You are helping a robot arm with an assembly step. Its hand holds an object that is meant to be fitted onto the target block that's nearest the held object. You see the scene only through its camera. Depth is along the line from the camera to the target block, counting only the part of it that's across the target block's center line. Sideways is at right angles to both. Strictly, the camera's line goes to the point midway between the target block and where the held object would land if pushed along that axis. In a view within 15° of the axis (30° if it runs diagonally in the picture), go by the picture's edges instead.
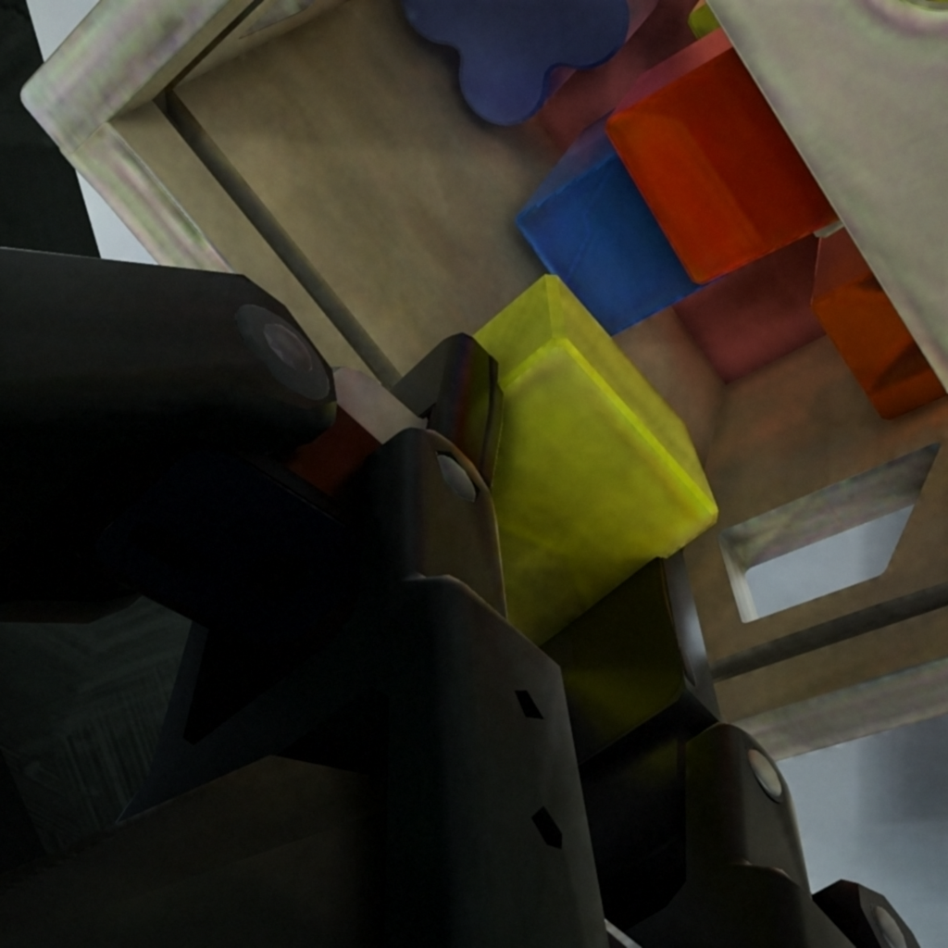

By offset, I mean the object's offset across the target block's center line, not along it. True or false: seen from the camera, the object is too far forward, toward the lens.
False
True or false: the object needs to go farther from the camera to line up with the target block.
False
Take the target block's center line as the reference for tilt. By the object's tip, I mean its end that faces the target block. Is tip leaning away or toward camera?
away
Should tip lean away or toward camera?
toward
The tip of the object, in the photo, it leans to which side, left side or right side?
left
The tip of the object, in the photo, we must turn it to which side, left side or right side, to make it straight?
right
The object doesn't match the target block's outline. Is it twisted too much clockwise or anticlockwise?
anticlockwise
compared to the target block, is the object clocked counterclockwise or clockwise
counterclockwise
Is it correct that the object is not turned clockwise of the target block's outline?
Yes
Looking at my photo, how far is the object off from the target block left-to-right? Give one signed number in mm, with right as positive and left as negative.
+1 mm
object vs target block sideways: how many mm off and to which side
1 mm, right
